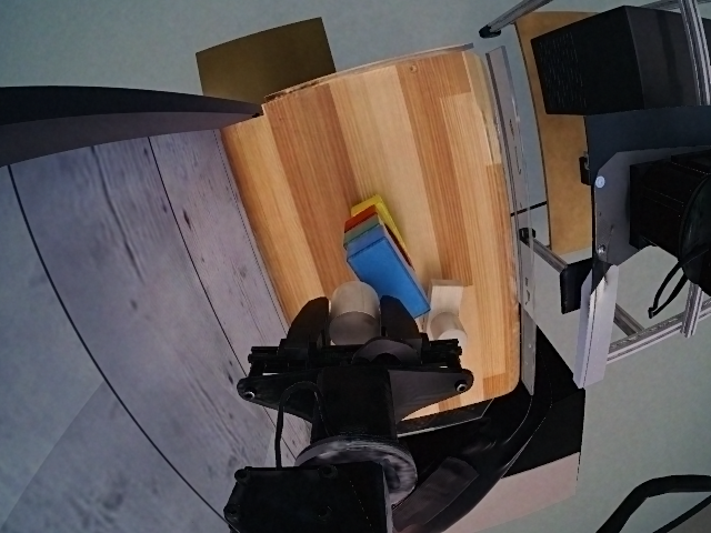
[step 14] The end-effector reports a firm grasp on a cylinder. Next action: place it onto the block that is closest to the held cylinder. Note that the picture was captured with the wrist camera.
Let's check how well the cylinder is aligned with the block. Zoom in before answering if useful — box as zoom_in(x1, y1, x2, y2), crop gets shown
zoom_in(190, 120, 450, 380)
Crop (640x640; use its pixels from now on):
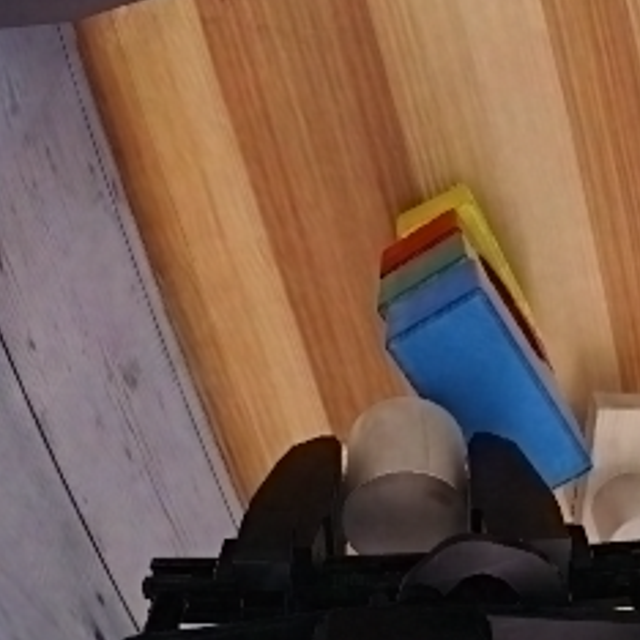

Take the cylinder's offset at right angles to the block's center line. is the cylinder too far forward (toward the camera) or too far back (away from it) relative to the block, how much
too far back, 2 mm

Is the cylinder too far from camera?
Yes

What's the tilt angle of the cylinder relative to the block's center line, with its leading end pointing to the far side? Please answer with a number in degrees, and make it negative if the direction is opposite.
-6

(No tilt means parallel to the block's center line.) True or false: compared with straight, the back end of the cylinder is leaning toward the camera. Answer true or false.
false
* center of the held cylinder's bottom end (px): (405, 445)
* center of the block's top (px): (493, 411)
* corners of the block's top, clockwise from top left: (382, 346), (481, 287), (595, 470), (503, 519)
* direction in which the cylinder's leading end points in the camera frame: [0.00, -0.48, 0.88]
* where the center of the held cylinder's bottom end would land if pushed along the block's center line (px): (406, 426)
